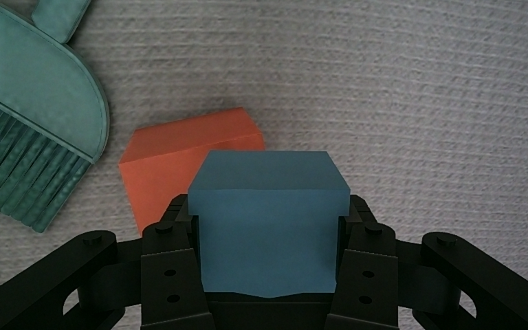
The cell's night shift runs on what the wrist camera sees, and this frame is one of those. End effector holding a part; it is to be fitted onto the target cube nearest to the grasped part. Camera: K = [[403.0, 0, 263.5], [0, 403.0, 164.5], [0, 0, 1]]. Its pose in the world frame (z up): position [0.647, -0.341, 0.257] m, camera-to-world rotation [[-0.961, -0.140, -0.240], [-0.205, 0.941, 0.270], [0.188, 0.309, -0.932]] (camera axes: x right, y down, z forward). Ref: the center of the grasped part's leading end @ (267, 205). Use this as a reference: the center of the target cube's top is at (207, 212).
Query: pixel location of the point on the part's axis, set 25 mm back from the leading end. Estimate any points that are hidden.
(268, 229)
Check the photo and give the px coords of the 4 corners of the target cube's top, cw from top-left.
(116, 164), (263, 132), (284, 253), (155, 286)
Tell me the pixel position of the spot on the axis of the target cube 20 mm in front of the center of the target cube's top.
(209, 230)
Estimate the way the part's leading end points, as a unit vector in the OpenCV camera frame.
[0.01, -0.26, 0.96]
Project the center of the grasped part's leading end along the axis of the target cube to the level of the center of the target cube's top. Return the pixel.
(257, 184)
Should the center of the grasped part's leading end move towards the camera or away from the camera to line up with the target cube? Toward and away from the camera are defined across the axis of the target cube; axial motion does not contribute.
Away
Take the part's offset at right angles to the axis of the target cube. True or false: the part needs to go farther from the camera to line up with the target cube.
True
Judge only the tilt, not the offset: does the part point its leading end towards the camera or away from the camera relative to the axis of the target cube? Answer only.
Away
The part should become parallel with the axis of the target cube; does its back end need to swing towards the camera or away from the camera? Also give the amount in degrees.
6° away
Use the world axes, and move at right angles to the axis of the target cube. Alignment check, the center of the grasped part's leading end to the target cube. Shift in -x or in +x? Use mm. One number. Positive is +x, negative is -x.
+22.4
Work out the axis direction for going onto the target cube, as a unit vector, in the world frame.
[0.00, 0.00, -1.00]
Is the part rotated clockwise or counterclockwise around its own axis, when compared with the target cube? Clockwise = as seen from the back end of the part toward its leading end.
Clockwise
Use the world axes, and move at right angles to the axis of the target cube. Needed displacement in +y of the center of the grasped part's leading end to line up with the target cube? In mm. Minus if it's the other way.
+18.6
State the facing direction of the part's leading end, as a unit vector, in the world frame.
[-0.20, 0.01, -0.98]
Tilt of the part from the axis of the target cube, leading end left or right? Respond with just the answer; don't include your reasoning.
Right
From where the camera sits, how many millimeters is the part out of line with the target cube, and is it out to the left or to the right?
28.2 mm, to the right
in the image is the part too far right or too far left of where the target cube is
too far right
